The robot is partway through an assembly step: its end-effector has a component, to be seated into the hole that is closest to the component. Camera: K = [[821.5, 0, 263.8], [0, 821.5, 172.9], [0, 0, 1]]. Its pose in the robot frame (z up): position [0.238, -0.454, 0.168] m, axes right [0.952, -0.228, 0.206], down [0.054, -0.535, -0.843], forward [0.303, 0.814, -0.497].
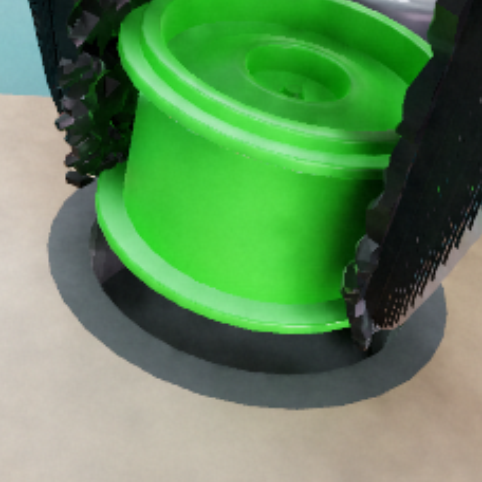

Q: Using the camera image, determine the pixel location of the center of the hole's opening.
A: (252, 256)
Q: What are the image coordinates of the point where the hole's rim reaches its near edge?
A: (225, 366)
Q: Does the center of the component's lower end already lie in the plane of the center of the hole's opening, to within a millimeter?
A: No
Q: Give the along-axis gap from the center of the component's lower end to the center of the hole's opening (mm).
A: 4.5 mm
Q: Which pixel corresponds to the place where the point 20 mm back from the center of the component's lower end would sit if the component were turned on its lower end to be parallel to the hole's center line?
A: (295, 57)
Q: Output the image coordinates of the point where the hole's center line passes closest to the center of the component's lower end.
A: (261, 223)
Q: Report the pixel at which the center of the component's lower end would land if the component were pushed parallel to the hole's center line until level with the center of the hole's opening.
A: (246, 258)
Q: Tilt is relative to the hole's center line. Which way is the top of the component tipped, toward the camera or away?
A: toward
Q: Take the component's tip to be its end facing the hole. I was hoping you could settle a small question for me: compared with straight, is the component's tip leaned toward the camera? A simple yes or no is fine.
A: No
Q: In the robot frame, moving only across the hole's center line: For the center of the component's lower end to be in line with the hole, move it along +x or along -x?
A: +x
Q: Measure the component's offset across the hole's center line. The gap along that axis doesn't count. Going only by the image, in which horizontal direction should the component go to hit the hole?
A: Rightward
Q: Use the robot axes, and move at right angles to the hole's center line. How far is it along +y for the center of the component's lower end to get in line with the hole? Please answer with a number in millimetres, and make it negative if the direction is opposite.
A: 0.4
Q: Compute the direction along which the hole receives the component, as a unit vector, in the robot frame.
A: [0.00, 0.00, -1.00]
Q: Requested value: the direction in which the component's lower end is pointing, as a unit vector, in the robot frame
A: [0.00, 0.08, -1.00]
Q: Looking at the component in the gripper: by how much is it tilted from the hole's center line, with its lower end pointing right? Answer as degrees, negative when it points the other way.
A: -2
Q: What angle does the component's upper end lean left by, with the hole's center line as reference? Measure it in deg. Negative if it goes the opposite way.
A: -2
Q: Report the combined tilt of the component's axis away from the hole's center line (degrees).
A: 4°
